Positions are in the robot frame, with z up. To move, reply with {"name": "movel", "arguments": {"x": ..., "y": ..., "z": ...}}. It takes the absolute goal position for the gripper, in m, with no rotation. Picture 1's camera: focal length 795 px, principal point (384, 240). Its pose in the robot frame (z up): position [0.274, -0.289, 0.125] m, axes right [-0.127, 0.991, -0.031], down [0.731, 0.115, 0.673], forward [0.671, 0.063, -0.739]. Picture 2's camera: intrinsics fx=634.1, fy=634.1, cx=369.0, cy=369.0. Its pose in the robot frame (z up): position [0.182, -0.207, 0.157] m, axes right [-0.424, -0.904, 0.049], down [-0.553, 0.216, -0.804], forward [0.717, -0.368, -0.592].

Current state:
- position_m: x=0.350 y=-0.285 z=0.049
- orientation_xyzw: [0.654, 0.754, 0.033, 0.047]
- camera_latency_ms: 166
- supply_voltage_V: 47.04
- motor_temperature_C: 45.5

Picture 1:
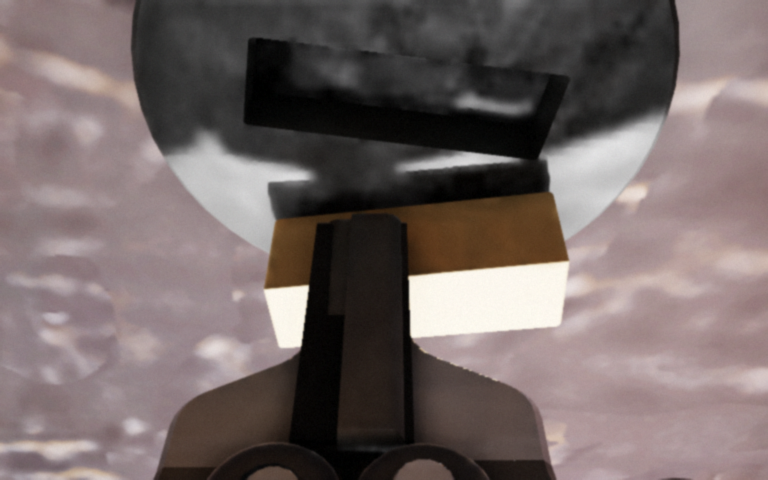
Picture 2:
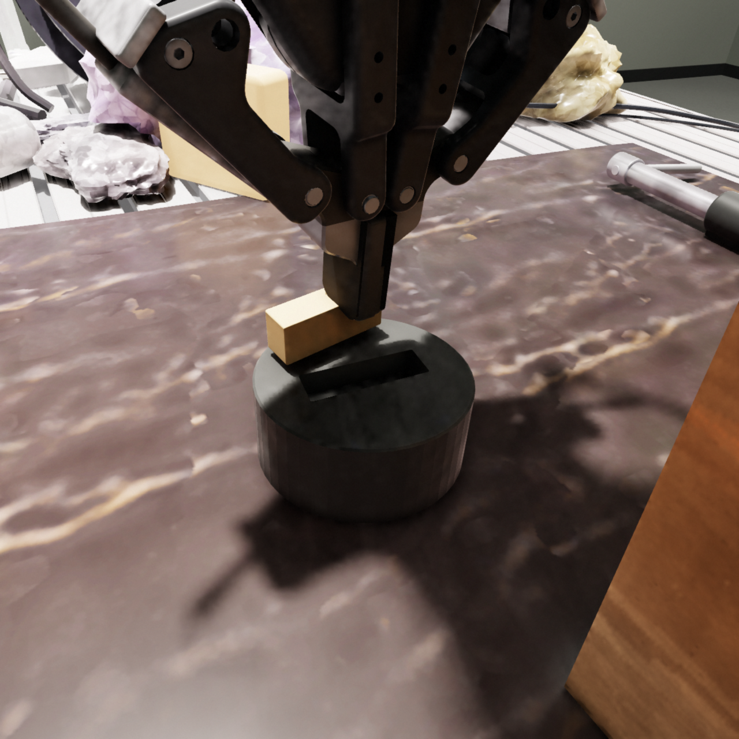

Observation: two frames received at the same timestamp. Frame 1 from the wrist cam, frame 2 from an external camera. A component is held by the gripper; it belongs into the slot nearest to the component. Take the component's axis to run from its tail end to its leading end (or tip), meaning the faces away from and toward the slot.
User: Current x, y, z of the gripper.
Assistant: x=0.350 y=-0.285 z=0.049
